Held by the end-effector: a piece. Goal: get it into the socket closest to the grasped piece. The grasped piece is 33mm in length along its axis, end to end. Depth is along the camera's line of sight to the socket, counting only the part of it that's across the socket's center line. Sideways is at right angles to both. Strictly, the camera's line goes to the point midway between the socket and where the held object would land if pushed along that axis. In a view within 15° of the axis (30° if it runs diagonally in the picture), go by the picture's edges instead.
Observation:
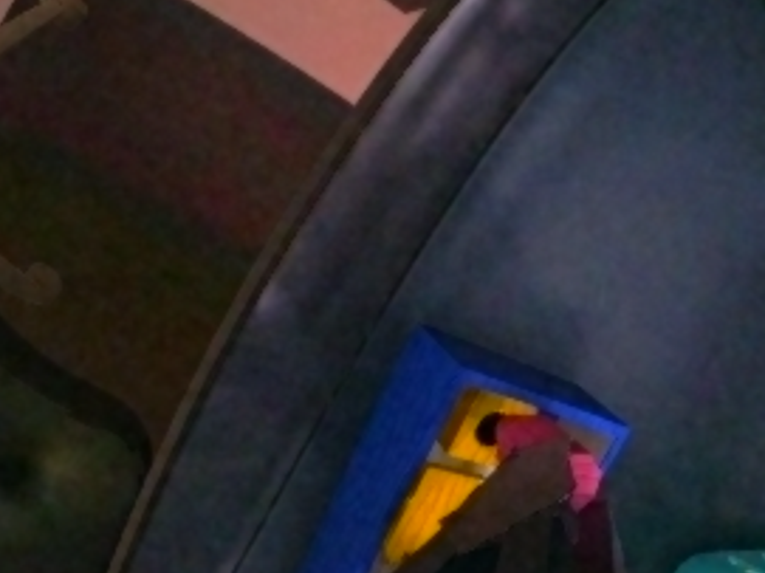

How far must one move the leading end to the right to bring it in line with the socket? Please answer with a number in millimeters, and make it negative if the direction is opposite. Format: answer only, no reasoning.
-3.7
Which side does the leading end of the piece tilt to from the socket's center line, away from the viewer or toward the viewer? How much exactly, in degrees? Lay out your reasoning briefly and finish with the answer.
If it were straight, the piece would be seen about 41° from end-on
It's seen about 36° from end-on
Its tail end leans 41 - 36 = 5° toward the viewer, so its leading end points away from the viewer
=> Away, 5 deg
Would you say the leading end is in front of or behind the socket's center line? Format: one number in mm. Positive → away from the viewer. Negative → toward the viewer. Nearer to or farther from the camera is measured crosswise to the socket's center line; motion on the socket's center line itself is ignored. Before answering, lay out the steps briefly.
Leading end at [508, 426], socket at [494, 431]
Gap along the axis ≈ 8.7 mm
Pushed straight in, it lands at [494, 412]
Its miss has a component of 13.7 px toward the viewer
Scale that way ≈ 2.69 px/mm
Offset = 13.7 / 2.69 = 5.1 mm
=> -5.1
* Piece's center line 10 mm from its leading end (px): [525, 443]
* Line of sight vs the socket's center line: 41 deg
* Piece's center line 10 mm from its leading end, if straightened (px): [526, 445]
